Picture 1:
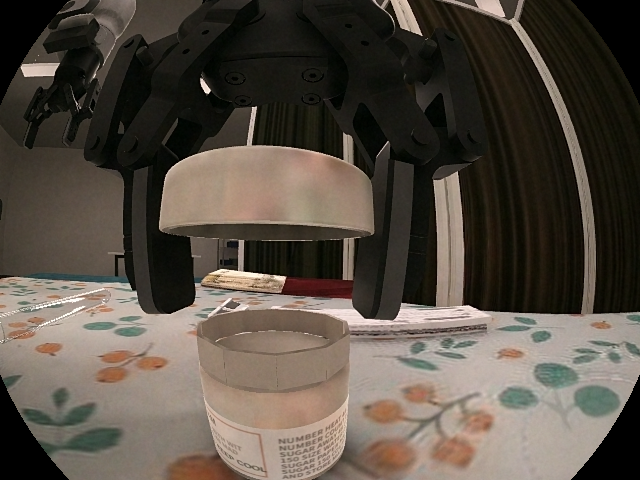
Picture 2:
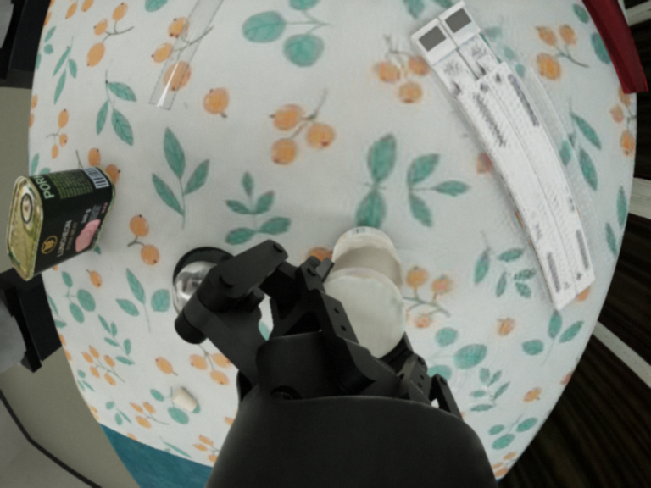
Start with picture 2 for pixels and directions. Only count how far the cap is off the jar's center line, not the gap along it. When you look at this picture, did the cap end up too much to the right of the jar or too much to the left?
left

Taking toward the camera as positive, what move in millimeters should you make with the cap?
7.6 mm

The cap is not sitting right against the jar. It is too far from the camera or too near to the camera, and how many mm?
Too far from the camera, by 7.6 mm.
